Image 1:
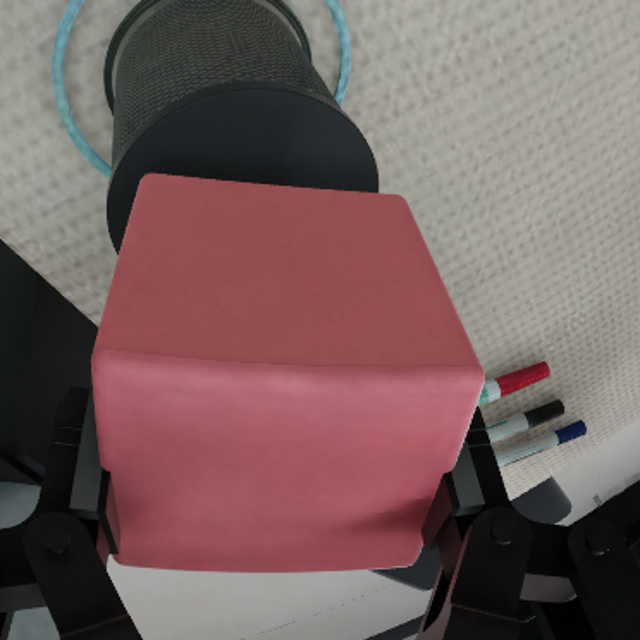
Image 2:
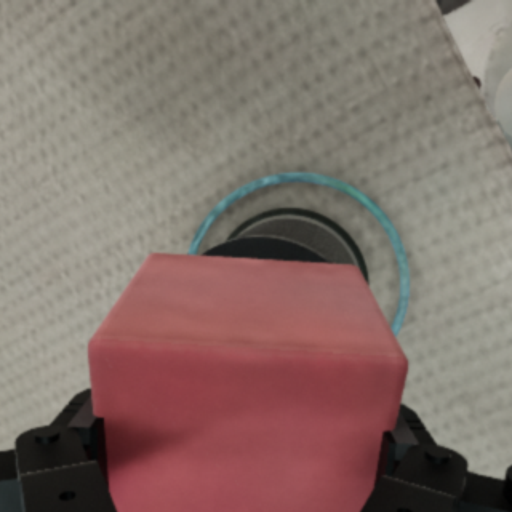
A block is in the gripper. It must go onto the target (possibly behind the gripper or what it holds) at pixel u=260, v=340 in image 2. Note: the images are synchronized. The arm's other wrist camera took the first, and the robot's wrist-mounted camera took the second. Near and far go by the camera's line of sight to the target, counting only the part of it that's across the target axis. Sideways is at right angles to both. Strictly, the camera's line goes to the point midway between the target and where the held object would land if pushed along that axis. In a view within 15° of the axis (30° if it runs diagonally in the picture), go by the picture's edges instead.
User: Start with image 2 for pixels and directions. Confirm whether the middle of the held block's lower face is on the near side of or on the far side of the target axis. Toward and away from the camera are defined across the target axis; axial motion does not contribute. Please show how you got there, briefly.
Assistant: Image 2: leading end at [245, 351], target at [260, 340]
Image 1: leading end at [267, 294], target at [247, 214]
Let g be the gap along the axis, d the offset away from image 2's camera, and s the offset to the right in image 2
s ≈ -3.0 mm
In image 2 it looks 5.7 mm out along the axis: 0.37 g + 0.93 d + 0.02 s = 5.7
In image 1 it looks 22.8 mm out along the axis: 0.62 g - 0.59 d - 0.52 s = 22.8
Solving: g = 29.1 mm, d = -5.4 mm
Final answer: Near side
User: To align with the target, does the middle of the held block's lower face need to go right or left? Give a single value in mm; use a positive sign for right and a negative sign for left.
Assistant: 3.0
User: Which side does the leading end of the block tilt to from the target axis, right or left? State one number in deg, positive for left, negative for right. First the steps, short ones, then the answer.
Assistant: Leading end at [245, 351]
50 mm back along its center line: [240, 434]
If it were straight, that would be at [208, 415]
The difference has a component of 37.6 px right
At about 3.76 px/mm, that's 37.6 / 3.76 = 10.0 mm
Its back end leans asin(10.0 / 50) = 12° that way, so its leading end points left
Final answer: 12
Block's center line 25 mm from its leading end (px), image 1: [271, 356]
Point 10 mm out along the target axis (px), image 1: [253, 234]
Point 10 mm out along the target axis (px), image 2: [256, 349]
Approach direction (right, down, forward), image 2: [0.18, -0.28, 0.94]
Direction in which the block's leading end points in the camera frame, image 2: [0.01, -0.39, 0.92]
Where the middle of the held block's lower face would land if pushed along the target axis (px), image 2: [260, 326]
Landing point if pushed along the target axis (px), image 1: [247, 230]
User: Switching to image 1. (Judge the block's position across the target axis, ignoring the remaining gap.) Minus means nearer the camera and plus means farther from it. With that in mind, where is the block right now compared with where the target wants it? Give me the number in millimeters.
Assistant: +5.9 mm
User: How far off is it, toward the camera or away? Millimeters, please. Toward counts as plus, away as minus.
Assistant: -5.9 mm
